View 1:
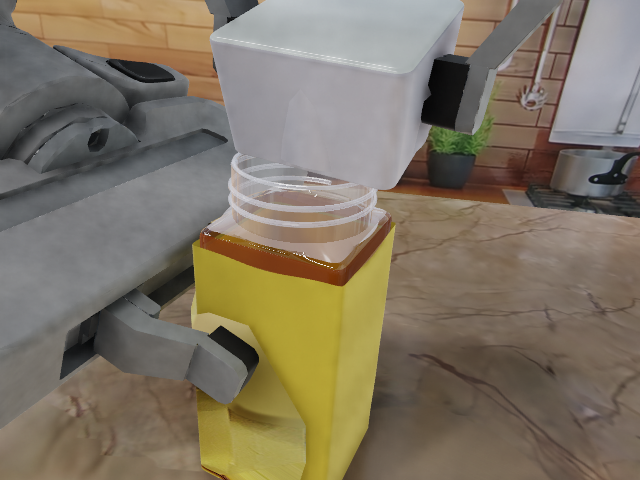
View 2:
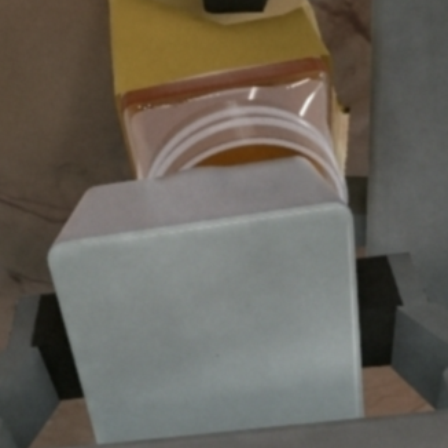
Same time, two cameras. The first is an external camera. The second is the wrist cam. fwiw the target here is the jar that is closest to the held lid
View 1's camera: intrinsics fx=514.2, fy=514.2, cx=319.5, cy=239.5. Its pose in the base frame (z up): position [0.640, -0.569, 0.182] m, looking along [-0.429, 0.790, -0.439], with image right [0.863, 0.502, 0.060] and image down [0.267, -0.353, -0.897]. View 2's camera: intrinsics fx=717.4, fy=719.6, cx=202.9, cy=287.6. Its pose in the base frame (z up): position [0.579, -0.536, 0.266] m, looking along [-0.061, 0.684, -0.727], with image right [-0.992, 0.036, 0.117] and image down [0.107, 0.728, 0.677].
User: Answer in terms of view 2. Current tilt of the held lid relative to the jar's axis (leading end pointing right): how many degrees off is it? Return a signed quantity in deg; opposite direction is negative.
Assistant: +2
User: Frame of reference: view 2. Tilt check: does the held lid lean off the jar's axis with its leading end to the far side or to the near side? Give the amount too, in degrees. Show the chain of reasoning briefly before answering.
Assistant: If it were straight, the held lid would be seen about 42° from end-on
It's seen about 26° from end-on
Its back end leans 42 - 26 = 16° to the near side, so its leading end points to the far side
Answer: Far side, 16 deg
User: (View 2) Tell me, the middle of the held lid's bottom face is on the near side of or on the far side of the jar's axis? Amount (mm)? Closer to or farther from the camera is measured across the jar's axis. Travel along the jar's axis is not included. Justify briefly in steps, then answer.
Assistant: View 2: leading end at (211, 275), jar at (249, 225)
View 1: leading end at (342, 128), jar at (304, 161)
Let g be the gap along the axis, d the offset away from view 2's camera, and s the offset to the right in view 2
s ≈ -11.5 mm
In view 2 it looks 8.7 mm out along the axis: 0.63 g + 0.77 d + 0.04 s = 8.7
In view 1 it looks 10.8 mm out along the axis: 0.95 g + 0.28 d + 0.11 s = 10.8
Solving: g = 12.1 mm, d = 2.0 mm
Answer: Far side, 2.0 mm
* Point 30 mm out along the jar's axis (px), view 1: (309, 66)
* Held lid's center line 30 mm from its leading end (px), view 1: (343, 33)
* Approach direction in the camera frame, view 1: [-0.06, 0.90, 0.44]
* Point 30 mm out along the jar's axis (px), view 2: (272, 312)
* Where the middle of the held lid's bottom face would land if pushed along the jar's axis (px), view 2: (205, 242)
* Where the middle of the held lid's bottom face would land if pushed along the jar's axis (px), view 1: (339, 165)
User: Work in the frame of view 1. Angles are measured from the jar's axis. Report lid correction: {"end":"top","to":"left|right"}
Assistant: {"end":"top","to":"right"}
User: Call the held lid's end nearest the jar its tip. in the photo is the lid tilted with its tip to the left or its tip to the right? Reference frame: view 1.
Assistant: right
